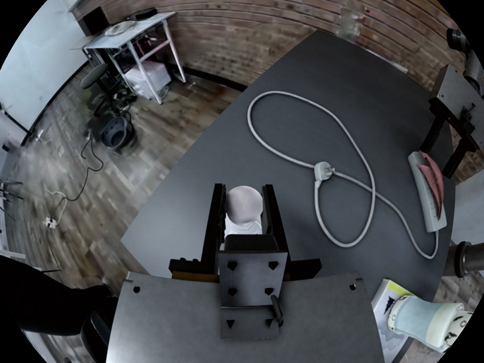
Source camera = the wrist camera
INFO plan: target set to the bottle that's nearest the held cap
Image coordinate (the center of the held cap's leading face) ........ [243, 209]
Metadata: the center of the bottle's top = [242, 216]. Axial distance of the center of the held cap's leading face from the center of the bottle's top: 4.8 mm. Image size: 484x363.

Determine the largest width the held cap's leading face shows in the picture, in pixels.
33 px
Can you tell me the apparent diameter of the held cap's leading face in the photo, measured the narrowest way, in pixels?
31 px
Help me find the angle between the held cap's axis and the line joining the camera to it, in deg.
19 deg
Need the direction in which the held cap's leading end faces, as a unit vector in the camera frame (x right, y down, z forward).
[-0.04, 0.47, 0.88]
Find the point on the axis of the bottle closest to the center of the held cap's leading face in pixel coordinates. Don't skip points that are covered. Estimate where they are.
[242, 215]
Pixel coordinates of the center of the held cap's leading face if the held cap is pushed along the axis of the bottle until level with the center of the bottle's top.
[243, 211]
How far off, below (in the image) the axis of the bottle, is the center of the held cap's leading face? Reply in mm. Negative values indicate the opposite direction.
-5.2
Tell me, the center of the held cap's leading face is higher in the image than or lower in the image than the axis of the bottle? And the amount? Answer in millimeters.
higher, 5.2 mm
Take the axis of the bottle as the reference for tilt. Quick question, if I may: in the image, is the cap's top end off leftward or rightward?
It is off 6° rightward.
